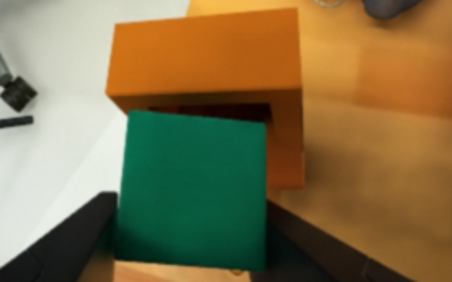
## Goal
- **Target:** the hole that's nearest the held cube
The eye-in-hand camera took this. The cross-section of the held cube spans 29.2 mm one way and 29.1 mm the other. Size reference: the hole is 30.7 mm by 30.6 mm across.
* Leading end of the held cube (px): [187, 130]
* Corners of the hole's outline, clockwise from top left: [146, 106], [269, 102], [277, 141], [176, 142]
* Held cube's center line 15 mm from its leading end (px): [184, 195]
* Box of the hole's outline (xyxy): [146, 102, 277, 142]
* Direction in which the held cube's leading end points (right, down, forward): [0.08, -0.94, 0.33]
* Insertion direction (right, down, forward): [0.08, -0.90, 0.42]
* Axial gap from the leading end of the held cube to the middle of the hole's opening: 7 mm
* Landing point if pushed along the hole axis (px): [189, 102]
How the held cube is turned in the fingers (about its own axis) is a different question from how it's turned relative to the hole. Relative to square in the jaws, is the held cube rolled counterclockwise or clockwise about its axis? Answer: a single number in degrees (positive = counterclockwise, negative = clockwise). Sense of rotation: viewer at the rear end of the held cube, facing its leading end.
-2.4
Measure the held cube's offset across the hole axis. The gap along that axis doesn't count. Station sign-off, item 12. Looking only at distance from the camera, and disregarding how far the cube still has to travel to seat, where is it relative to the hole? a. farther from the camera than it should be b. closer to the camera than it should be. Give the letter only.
b
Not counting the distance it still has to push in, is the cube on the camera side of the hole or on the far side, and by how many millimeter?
On the camera side, 16 mm.
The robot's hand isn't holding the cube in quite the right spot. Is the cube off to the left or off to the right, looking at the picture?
It's off to the left.
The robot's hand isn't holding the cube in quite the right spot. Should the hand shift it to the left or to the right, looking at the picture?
It should shift it to the right.
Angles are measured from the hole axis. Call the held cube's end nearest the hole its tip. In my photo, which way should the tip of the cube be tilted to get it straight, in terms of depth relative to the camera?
Away from the camera
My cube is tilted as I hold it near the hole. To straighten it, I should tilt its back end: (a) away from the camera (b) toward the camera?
b
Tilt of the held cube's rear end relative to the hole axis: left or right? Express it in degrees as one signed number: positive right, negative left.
-0.1
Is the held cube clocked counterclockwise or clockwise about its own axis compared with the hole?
Clockwise
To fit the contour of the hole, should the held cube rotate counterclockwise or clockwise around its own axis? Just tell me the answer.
Counterclockwise
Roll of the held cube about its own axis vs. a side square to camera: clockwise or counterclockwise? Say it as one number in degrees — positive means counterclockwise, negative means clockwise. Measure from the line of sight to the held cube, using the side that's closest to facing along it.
-8.0
